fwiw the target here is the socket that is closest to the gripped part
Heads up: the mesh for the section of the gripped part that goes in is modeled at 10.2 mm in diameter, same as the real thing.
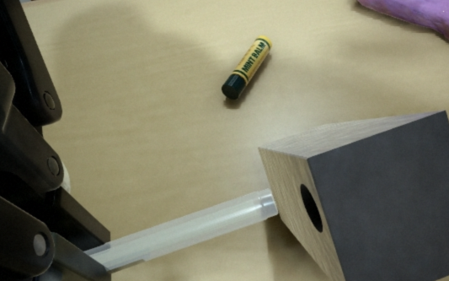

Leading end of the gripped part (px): (273, 200)
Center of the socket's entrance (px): (310, 207)
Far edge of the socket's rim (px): (305, 208)
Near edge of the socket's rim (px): (316, 206)
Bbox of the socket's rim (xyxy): [300, 183, 322, 232]
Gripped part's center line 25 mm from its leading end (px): (206, 224)
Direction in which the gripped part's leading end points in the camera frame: [0.95, -0.32, 0.04]
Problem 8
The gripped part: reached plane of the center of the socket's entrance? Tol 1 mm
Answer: No
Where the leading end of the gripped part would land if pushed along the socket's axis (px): (298, 192)
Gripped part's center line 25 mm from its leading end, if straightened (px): (206, 225)
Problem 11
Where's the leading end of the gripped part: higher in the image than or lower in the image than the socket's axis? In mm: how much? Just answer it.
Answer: 6.2 mm higher
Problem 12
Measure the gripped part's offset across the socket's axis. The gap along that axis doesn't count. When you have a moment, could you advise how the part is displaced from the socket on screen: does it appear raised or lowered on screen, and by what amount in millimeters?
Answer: Raised, 6.2 mm
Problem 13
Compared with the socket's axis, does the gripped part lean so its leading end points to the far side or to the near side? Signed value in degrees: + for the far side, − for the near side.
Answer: -2
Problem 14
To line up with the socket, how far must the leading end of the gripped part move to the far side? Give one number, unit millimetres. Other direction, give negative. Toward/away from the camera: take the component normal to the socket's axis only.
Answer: -8.3
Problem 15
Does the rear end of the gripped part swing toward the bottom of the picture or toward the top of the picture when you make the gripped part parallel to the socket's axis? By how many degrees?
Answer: 1 degree down
